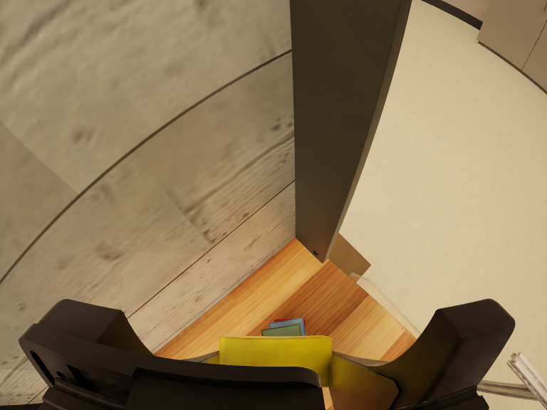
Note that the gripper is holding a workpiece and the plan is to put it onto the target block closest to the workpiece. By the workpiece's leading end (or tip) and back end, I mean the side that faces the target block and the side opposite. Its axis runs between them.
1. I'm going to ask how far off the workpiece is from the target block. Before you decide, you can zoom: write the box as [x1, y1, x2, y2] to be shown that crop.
[200, 280, 330, 410]
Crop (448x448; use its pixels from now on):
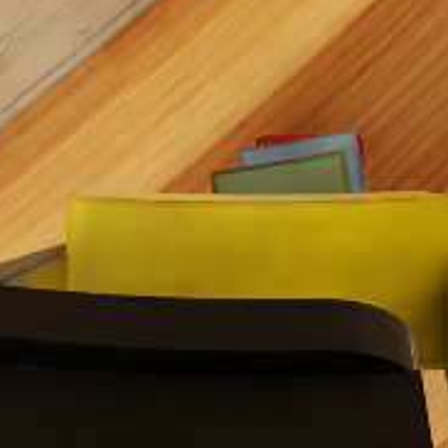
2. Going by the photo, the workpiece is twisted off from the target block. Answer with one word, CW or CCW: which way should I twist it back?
CCW
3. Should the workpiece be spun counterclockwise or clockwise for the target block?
Counterclockwise
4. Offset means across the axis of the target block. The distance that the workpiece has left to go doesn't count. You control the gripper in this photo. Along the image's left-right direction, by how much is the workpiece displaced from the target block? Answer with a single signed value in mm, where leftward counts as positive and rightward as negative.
+4 mm
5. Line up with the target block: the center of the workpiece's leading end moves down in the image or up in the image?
up
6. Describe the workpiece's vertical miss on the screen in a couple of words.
Too far down
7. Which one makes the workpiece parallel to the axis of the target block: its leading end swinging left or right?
right
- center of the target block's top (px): (287, 226)
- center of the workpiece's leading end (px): (258, 269)
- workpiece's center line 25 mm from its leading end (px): (260, 288)
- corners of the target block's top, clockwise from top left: (209, 172), (343, 149), (368, 278), (231, 300)
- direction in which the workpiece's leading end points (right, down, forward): [-0.01, 0.43, 0.90]
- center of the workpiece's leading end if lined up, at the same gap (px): (281, 234)
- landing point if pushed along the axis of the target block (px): (268, 257)
